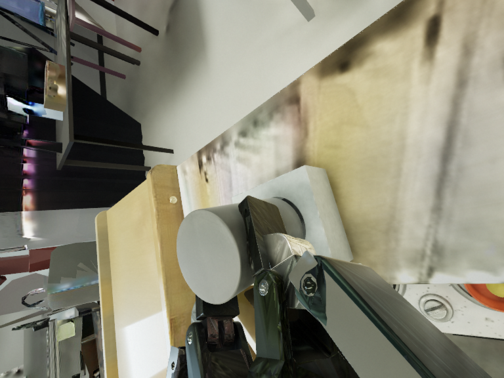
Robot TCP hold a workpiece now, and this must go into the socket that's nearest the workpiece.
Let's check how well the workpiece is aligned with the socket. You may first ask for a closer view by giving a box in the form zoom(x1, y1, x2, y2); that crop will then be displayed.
zoom(160, 140, 340, 320)
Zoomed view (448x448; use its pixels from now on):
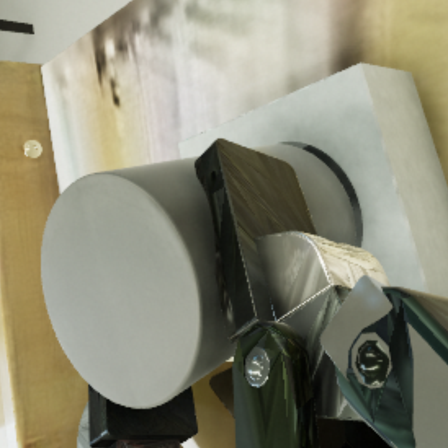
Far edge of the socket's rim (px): (235, 231)
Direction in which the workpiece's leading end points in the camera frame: [0.59, -0.05, 0.80]
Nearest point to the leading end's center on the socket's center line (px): (283, 221)
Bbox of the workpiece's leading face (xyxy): [220, 144, 356, 299]
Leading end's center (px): (282, 221)
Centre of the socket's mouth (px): (291, 219)
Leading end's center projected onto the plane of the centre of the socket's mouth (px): (290, 219)
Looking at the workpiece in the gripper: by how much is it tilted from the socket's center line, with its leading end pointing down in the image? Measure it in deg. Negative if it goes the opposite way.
-5
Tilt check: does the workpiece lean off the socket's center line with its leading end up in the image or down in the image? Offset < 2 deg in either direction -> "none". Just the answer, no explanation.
Up
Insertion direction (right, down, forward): [0.67, 0.01, 0.74]
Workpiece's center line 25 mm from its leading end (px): (228, 242)
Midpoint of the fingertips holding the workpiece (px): (183, 217)
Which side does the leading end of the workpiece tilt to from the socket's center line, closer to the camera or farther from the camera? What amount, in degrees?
4 deg farther
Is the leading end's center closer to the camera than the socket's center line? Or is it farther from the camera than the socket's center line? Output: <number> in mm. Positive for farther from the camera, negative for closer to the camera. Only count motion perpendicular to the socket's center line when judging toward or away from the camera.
+0.4
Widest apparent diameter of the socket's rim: 160 px
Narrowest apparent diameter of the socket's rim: 127 px
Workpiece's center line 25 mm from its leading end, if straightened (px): (220, 234)
